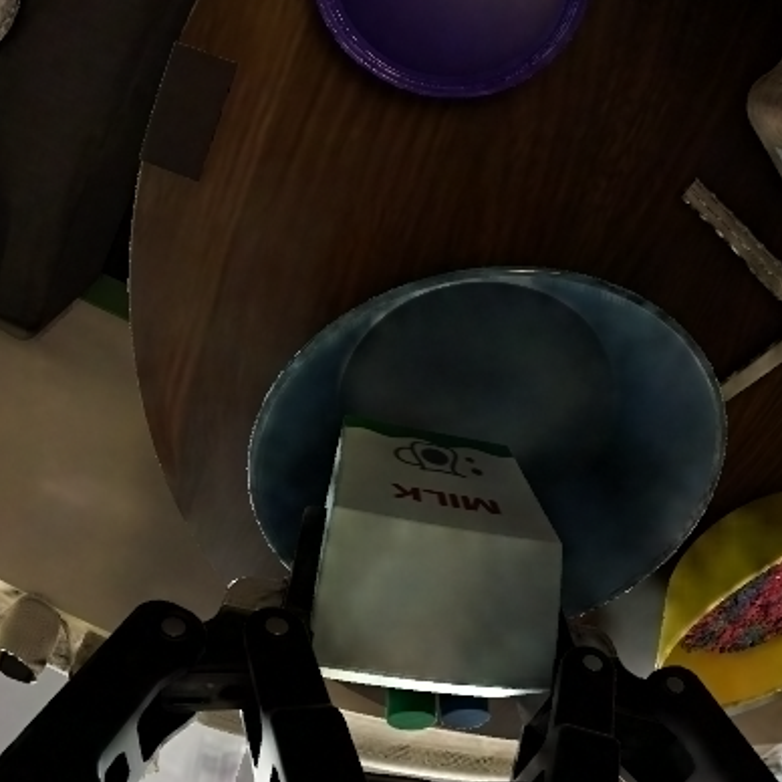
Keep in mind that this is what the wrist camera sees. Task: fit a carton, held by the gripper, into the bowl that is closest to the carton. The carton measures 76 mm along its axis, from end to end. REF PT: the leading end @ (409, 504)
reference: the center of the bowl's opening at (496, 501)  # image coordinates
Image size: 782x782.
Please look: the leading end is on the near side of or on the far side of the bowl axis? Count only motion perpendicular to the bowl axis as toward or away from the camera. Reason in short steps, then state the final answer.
Leading end at (409, 504), bowl at (496, 501)
Gap along the axis ≈ 18.9 mm
Pushed straight in, it lands at (408, 465)
Its miss has a component of 46.0 px to the near side
Scale that way ≈ 2.16 px/mm
Offset = 46.0 / 2.16 = 21.3 mm
Final answer: Near side
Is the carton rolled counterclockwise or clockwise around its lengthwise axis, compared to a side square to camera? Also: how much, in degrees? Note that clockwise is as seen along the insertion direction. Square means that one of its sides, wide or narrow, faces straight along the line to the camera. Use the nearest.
Clockwise, 20°
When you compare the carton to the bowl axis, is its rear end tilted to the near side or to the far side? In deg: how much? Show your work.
Leading end at (409, 504)
50 mm back along its center line: (423, 604)
If it were straight, that would be at (413, 640)
The difference has a component of 29.6 px to the near side
At about 2.34 px/mm, that's 29.6 / 2.34 = 12.6 mm
Its rear end leans asin(12.6 / 50) = 15° that way, so its leading end points to the far side
Final answer: Near side, 15°
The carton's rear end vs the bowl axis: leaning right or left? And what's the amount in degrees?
Right, 5°
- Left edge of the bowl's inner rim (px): (261, 521)
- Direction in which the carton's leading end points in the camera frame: [-0.09, -0.17, 0.98]
